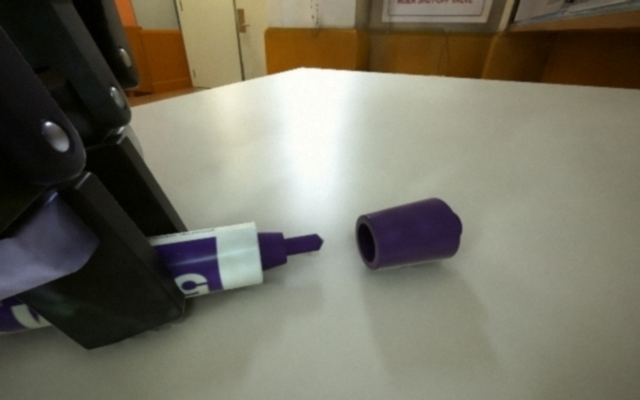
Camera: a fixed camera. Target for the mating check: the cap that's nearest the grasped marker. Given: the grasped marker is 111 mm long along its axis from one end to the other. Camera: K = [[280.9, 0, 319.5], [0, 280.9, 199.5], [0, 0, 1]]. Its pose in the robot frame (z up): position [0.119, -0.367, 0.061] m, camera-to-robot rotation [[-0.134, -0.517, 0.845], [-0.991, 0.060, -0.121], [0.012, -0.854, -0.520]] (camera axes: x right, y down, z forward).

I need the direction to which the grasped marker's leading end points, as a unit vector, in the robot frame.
[0.15, -0.99, -0.01]
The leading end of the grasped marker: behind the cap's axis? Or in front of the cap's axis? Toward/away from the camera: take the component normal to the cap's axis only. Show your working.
Leading end at (324, 240), cap at (366, 242)
Gap along the axis ≈ 10.4 mm
Pushed straight in, it lands at (356, 234)
Its miss has a component of 7.5 px away from the viewer
Scale that way ≈ 1.24 px/mm
Offset = 7.5 / 1.24 = 6.0 mm
Answer: Behind
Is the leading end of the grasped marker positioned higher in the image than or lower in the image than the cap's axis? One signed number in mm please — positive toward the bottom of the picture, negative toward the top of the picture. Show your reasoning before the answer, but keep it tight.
Leading end at (324, 240), cap at (366, 242)
Gap along the axis ≈ 10.4 mm
Pushed straight in, it lands at (356, 234)
Its miss has a component of 9.9 px toward the top of the picture
Scale that way ≈ 3.43 px/mm
Offset = 9.9 / 3.43 = 2.9 mm
Answer: -2.9
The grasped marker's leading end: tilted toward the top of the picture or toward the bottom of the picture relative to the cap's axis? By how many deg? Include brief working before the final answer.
Leading end at (324, 240)
30 mm back along its center line: (217, 258)
If it were straight, that would be at (218, 261)
The difference has a component of 2.5 px toward the top of the picture
At about 3.74 px/mm, that's 2.5 / 3.74 = 0.7 mm
Its back end leans asin(0.7 / 30) = 1° that way, so its leading end points toward the bottom of the picture
Answer: 1° down
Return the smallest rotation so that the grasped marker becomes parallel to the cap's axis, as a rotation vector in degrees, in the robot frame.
[-1, 0, 1]
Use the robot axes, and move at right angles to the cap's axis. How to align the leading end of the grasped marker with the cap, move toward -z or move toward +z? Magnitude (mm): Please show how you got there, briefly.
Move toward the bottom of the picture ≈ 2.9 mm, along [-0.66, -0.11, -0.74]
Move away from the viewer ≈ -6.1 mm, along [0.73, 0.11, -0.67]
z: 2.9 × -0.74 + -6.1 × -0.67 = 1.9 mm
Answer: 1.9 mm +z
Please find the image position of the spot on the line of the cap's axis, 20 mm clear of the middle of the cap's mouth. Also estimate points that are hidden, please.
(297, 256)
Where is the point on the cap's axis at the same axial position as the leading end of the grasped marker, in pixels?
(331, 249)
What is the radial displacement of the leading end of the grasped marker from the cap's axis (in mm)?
6.7
